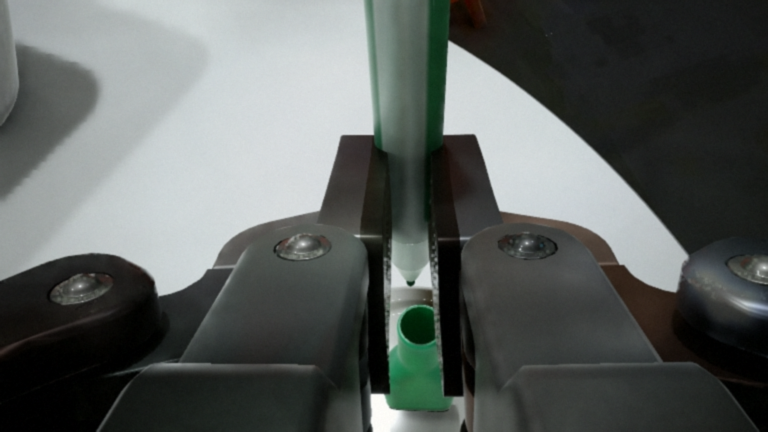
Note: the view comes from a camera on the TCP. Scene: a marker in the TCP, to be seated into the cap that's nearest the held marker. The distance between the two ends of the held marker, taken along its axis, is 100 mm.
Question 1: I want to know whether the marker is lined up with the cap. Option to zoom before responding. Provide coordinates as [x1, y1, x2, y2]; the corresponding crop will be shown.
[310, 220, 470, 380]
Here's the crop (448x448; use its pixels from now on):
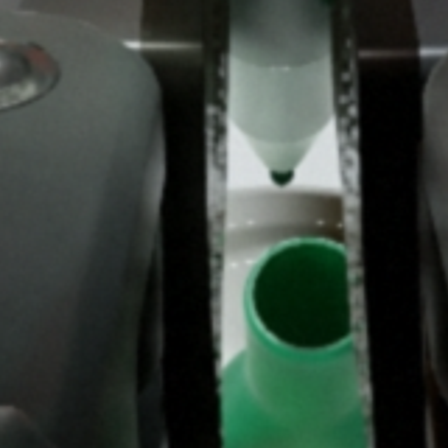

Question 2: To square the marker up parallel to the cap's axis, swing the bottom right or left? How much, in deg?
Left, 0.3°

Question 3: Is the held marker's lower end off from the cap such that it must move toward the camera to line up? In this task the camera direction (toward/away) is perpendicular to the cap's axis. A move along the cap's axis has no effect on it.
Yes

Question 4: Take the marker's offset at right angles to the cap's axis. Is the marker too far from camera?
Yes

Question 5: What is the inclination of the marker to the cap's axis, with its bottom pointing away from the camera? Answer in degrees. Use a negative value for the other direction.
0.6

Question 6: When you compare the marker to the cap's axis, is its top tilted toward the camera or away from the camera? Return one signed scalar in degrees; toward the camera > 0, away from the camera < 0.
0.6
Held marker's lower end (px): (281, 187)
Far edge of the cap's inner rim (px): (310, 242)
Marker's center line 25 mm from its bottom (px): (279, 0)
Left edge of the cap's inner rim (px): (251, 293)
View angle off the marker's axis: 28.3°
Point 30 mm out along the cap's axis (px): (314, 100)
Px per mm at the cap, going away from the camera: 11.3
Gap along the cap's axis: 14.1 mm
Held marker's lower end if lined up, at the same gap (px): (311, 212)
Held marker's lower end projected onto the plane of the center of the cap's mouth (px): (282, 271)
